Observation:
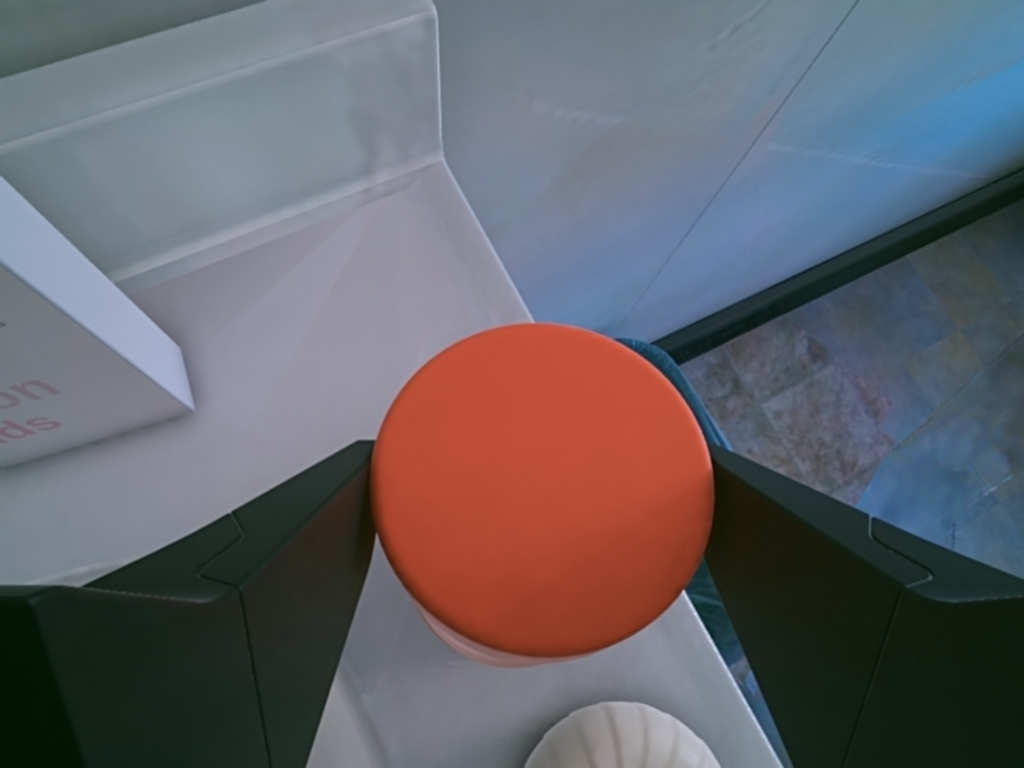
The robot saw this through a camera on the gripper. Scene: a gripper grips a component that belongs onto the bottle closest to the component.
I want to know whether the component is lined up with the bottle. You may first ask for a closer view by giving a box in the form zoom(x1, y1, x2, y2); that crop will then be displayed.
zoom(300, 238, 830, 768)
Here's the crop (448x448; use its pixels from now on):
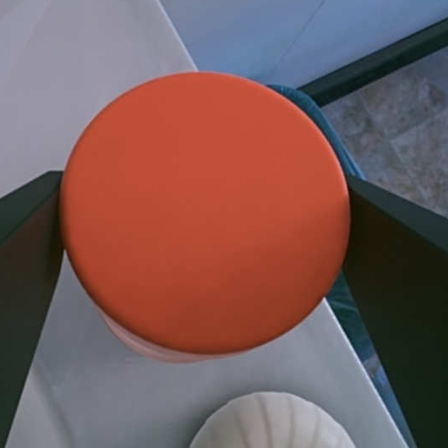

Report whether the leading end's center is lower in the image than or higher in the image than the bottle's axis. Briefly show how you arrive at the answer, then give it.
Leading end at [199, 219], bottle at [182, 266]
Gap along the axis ≈ 31.5 mm
Pushed straight on, it lands at [182, 230]
Its miss has a component of 35.7 px toward the top of the picture
Scale that way ≈ 3.75 px/mm
Offset = 35.7 / 3.75 = 9.5 mm
Final answer: higher

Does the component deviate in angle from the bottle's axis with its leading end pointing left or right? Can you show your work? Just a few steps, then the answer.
Leading end at [199, 219]
10 mm back along its center line: [202, 205]
If it were straight, that would be at [206, 214]
The difference has a component of 3.3 px left
At about 4.92 px/mm, that's 3.3 / 4.92 = 0.7 mm
Its tail end leans asin(0.7 / 10) = 4° that way, so its leading end points right
Final answer: right

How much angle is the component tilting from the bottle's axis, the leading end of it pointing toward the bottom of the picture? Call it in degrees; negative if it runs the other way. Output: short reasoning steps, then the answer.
Leading end at [199, 219]
10 mm back along its center line: [202, 205]
If it were straight, that would be at [206, 214]
The difference has a component of 8.7 px toward the top of the picture
At about 5.01 px/mm, that's 8.7 / 5.01 = 1.7 mm
Its tail end leans asin(1.7 / 10) = 10° that way, so its leading end points toward the bottom of the picture
Final answer: 10

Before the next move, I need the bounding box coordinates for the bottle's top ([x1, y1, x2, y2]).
[91, 178, 268, 364]

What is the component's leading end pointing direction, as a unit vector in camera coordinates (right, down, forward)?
[-0.04, 0.44, 0.90]

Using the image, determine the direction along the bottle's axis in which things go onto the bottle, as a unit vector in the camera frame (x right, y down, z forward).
[-0.11, 0.28, 0.95]

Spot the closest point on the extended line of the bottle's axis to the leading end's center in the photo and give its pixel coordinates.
[198, 264]
